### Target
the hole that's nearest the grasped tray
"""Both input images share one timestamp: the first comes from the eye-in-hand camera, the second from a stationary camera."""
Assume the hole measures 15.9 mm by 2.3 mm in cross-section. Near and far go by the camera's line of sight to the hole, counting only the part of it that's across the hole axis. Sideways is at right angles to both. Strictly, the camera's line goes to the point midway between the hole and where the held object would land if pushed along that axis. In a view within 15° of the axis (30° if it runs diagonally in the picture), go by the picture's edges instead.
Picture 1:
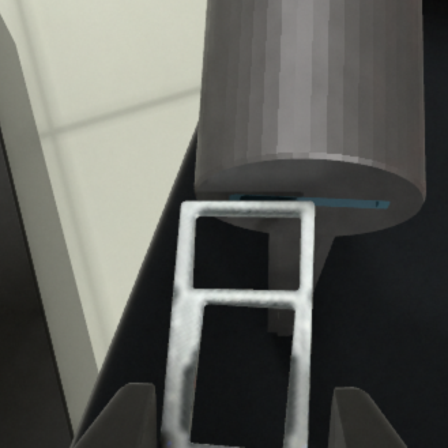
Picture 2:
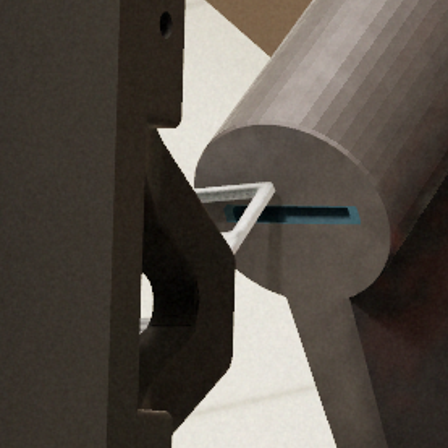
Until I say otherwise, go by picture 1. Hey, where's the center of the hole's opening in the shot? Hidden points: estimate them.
[309, 201]

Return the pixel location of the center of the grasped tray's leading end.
[247, 201]

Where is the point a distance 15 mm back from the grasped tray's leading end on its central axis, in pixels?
[241, 337]

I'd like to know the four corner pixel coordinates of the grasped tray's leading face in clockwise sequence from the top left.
[180, 198], [314, 200], [314, 204], [182, 202]

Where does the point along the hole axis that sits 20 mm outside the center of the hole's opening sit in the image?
[305, 376]

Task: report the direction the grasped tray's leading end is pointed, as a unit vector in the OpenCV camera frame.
[0.04, -0.93, 0.35]

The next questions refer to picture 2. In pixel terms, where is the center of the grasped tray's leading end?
[223, 189]

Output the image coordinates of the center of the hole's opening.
[291, 214]

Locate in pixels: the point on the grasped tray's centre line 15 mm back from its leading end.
[174, 262]

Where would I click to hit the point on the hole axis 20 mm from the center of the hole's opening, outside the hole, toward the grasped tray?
[226, 309]

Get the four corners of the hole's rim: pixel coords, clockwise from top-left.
[231, 205], [347, 207], [352, 223], [236, 221]

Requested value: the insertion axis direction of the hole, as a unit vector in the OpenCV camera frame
[0.38, -0.57, 0.73]

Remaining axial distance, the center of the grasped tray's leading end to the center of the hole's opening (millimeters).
2 mm

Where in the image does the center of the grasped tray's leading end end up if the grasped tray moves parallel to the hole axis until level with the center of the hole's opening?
[229, 179]

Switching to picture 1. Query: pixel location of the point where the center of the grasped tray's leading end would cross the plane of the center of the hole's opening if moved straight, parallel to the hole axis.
[248, 183]

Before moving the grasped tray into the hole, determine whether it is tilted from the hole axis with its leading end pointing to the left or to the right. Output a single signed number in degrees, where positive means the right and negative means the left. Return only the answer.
0

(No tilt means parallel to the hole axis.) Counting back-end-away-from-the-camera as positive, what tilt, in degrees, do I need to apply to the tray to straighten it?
-2 degrees

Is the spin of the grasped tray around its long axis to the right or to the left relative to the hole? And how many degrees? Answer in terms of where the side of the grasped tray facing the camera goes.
6 degrees left

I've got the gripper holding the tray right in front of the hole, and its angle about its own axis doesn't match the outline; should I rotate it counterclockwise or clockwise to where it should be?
Rotate it 6° clockwise.

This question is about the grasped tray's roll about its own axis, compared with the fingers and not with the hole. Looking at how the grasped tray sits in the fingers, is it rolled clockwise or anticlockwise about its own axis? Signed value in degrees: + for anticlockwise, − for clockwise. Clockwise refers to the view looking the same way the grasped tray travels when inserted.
6

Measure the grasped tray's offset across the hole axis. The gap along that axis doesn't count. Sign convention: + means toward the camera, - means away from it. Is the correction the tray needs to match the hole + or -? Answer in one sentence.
The correction is -.

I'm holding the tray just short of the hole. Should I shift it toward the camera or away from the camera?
I should shift it away from the camera.

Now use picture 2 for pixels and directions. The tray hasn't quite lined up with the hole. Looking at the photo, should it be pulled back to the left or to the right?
It should be pulled back to the right.

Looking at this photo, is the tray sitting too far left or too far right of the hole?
It's sitting too far left.
